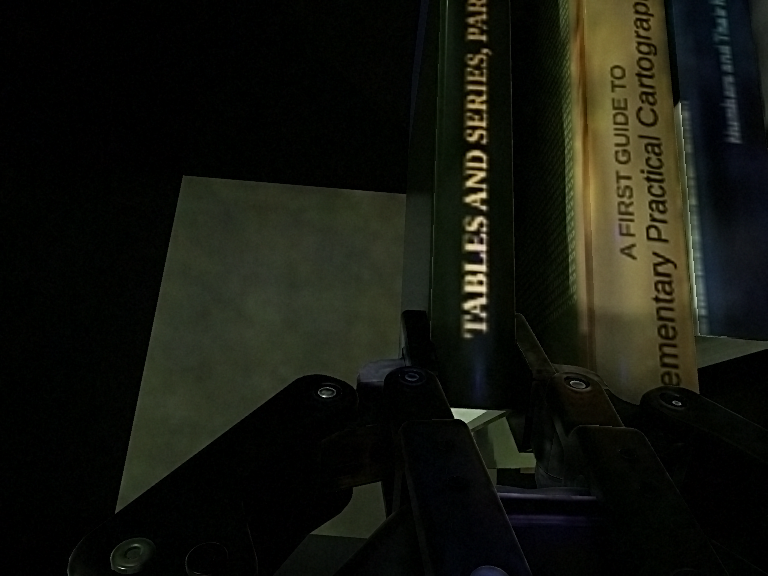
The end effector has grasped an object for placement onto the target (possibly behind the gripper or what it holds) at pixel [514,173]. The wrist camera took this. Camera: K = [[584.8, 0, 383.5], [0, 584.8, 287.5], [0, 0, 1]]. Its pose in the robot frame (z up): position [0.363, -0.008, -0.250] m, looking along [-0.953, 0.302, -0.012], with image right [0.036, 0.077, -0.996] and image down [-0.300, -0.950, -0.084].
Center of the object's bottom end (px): x=465, y=168
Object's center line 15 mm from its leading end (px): x=431, y=166
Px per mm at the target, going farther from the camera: 0.5
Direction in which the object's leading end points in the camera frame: [1.00, 0.06, 0.01]
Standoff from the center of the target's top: 21 mm
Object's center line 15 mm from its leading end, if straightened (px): x=431, y=165
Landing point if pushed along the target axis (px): x=511, y=172
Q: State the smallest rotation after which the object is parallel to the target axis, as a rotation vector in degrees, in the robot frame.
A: [-1, 0, 0]
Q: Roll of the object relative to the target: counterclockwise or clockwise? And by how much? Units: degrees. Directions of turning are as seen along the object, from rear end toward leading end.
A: 1° counterclockwise
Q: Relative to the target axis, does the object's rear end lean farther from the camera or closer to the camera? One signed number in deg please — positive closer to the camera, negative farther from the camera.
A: 0
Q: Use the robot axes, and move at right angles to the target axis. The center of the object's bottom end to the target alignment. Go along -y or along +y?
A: -y
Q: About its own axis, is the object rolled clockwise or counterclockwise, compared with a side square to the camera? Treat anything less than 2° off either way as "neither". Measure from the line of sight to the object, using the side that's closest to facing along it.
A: Counterclockwise
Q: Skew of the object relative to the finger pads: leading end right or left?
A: Right
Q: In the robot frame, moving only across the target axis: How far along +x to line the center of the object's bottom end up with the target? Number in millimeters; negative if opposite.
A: 6
